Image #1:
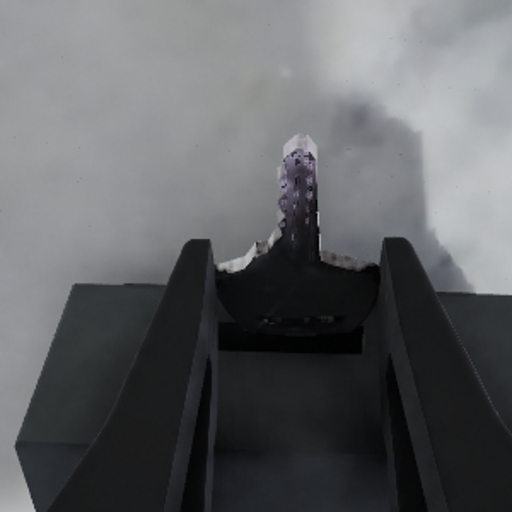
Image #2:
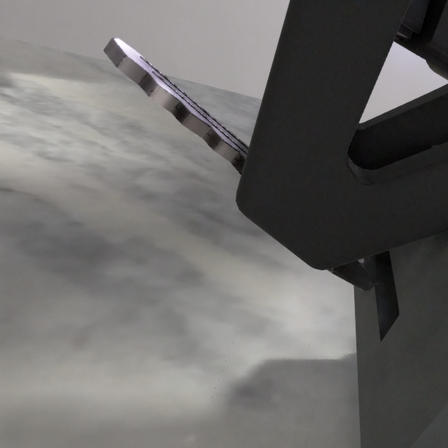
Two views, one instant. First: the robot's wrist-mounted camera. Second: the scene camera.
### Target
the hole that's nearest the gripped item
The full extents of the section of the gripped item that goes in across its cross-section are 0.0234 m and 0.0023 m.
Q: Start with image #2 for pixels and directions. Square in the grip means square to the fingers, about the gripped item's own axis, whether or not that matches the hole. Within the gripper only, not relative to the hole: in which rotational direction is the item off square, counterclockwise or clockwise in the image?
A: Clockwise

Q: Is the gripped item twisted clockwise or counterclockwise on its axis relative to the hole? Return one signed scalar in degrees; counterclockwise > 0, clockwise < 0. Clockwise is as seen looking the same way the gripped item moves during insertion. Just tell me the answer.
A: 1.6

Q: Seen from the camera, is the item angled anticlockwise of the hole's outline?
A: Yes

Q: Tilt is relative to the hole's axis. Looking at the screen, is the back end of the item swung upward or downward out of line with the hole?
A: upward

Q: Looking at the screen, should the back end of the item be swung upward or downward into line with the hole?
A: downward

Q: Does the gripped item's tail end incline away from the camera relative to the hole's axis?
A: No

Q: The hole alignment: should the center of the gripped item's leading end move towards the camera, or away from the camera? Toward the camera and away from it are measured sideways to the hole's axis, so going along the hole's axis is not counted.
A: Towards

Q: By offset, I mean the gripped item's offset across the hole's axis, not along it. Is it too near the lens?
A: No
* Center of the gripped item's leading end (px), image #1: (297, 329)
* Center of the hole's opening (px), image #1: (277, 337)
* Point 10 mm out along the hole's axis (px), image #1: (276, 291)
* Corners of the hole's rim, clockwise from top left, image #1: (194, 321), (364, 325), (365, 355), (189, 349)
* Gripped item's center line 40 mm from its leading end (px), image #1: (300, 173)
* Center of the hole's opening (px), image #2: (383, 281)
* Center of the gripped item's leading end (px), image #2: (373, 268)
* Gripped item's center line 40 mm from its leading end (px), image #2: (156, 82)
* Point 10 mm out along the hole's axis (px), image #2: (331, 259)
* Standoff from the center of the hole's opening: 1.8 mm
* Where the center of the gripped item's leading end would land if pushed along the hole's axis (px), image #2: (382, 272)
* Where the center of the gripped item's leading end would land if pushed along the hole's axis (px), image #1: (297, 338)
